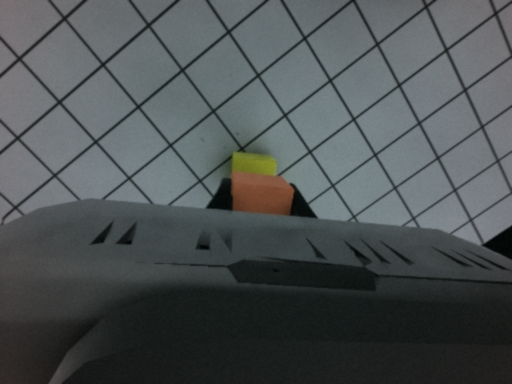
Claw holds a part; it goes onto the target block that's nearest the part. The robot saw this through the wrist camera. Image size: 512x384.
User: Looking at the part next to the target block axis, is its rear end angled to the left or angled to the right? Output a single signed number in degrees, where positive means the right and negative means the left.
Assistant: 1.5
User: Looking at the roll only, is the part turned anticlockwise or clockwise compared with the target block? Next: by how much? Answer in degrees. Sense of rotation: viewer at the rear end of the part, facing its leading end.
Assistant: clockwise, 1.3°
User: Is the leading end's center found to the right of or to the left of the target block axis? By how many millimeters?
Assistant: left, 1 mm
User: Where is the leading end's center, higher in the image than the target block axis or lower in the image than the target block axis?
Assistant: lower
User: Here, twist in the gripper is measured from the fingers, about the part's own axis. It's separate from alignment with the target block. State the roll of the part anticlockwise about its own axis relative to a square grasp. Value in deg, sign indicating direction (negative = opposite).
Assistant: -0.1
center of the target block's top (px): (252, 181)
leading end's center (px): (254, 197)
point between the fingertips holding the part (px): (257, 192)
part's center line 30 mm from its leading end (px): (259, 212)
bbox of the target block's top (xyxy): [228, 156, 277, 204]
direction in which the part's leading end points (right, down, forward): [-0.11, -0.27, 0.96]
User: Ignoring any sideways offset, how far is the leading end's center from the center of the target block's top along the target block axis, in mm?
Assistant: Can't tell exactly when looking along the axis: probably 13 to 34 mm. A side view would help.
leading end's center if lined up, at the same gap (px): (255, 190)
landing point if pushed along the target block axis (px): (251, 187)
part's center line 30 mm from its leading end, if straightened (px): (257, 212)
